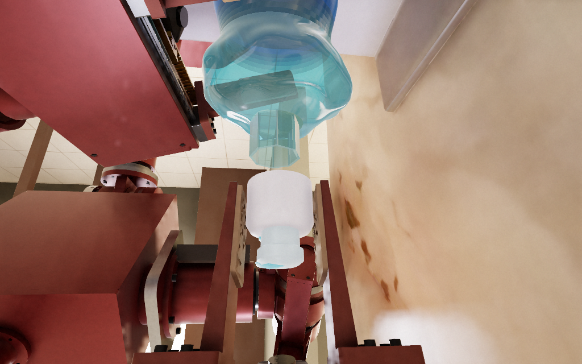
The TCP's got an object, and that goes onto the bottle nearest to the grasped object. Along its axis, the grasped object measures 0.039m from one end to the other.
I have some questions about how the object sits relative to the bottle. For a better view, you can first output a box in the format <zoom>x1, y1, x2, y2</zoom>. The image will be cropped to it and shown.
<zoom>160, 80, 380, 300</zoom>
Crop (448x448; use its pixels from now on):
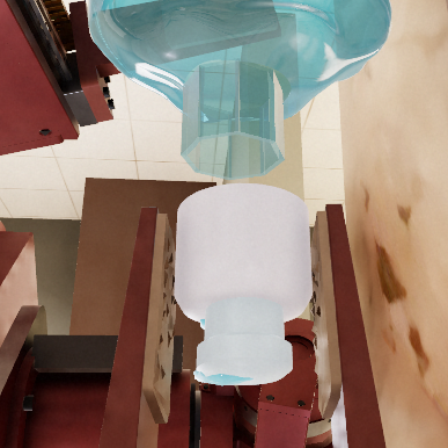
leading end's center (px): [243, 215]
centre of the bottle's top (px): [233, 157]
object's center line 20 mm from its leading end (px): [243, 296]
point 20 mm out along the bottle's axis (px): [233, 233]
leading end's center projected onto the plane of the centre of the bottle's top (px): [243, 157]
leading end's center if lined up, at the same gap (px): [233, 216]

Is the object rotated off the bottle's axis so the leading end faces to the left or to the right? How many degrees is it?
0°

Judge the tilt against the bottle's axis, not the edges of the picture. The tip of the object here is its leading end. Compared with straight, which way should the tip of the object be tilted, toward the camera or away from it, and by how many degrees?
Toward the camera, 4°

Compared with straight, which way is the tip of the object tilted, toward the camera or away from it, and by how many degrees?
Away from the camera, 4°

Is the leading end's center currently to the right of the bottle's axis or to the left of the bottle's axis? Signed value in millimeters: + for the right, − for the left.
2

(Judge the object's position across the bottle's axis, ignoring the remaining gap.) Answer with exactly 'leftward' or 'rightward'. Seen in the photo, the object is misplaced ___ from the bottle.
rightward

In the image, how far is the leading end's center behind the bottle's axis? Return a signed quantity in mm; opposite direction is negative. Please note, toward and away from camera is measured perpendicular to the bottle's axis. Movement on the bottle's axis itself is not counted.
0

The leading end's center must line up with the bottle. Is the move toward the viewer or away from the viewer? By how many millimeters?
0 mm
